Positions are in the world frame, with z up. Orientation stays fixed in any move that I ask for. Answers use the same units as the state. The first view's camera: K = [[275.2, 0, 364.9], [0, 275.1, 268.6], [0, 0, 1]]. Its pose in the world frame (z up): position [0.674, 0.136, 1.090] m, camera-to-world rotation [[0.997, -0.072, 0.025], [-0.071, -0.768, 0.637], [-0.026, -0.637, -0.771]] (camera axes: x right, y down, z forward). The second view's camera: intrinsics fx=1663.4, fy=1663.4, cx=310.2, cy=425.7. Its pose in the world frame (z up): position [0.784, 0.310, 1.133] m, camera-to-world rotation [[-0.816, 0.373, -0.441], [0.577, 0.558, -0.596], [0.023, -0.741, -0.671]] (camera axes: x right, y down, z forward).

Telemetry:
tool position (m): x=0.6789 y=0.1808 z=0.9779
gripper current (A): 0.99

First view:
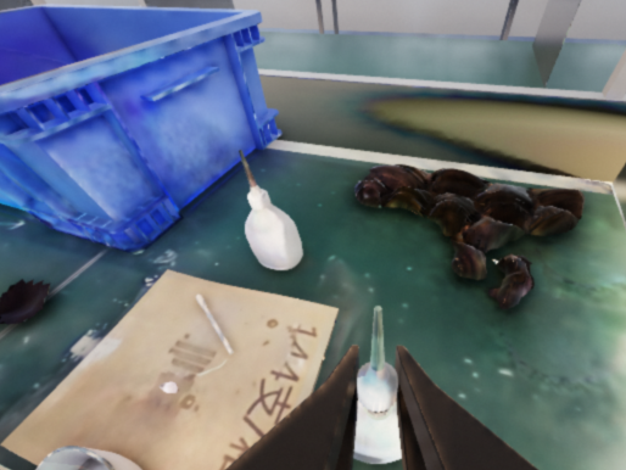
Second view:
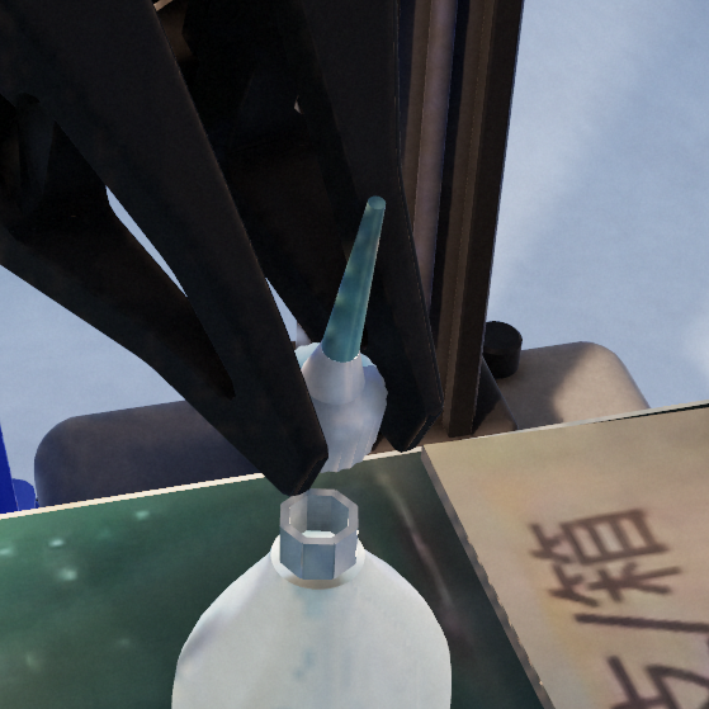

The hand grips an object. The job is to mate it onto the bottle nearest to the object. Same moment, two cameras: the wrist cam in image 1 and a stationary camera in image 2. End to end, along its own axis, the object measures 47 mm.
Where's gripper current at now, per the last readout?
0.99 A
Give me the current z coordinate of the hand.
0.9779
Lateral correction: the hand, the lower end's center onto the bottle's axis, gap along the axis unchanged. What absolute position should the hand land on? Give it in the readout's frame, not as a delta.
x=0.6797 y=0.1824 z=0.9779
